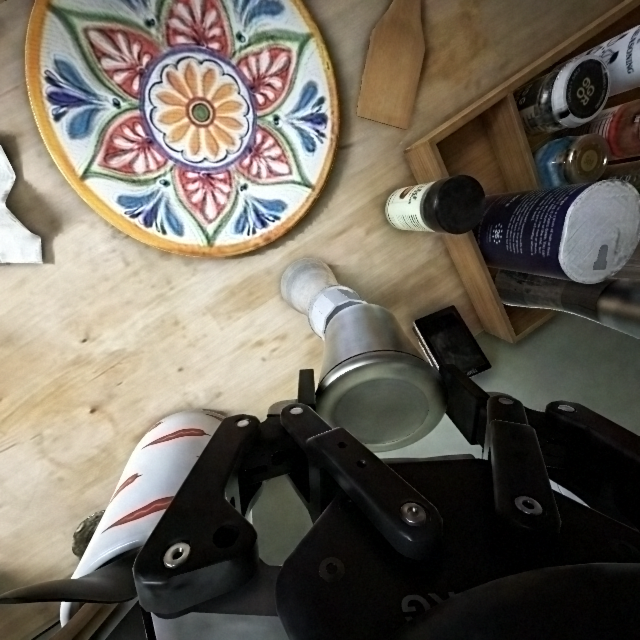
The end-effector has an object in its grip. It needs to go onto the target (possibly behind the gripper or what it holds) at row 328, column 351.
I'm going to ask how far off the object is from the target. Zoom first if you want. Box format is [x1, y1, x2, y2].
[280, 290, 470, 480]
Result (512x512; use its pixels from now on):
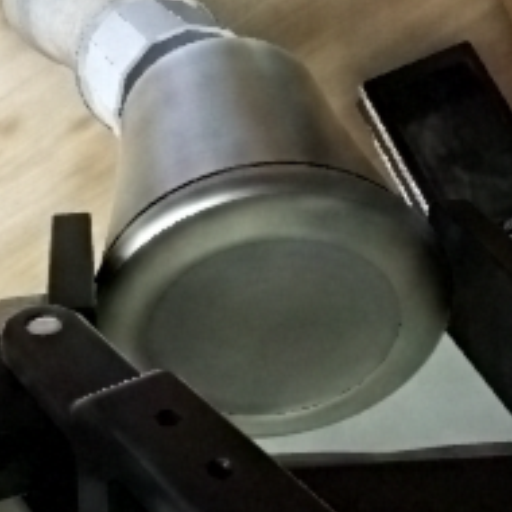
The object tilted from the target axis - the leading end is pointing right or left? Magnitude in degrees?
Right, 10 deg
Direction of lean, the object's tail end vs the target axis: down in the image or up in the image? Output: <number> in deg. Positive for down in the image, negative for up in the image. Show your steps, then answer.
Leading end at (221, 124)
50 mm back along its center line: (259, 279)
If it were straight, that would be at (314, 212)
The difference has a component of 69.4 px down in the image
At about 4.92 px/mm, that's 69.4 / 4.92 = 14.1 mm
Its tail end leans asin(14.1 / 50) = 16° that way, so its leading end points up in the image
=> 16
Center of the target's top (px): (192, 103)
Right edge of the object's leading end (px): (322, 127)
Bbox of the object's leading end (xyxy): [120, 35, 323, 202]
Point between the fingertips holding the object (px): (251, 241)
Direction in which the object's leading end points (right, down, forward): [-0.03, -0.54, 0.84]
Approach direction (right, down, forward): [-0.22, -0.27, 0.94]
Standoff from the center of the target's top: 24.5 mm
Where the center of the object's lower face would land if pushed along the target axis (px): (190, 94)
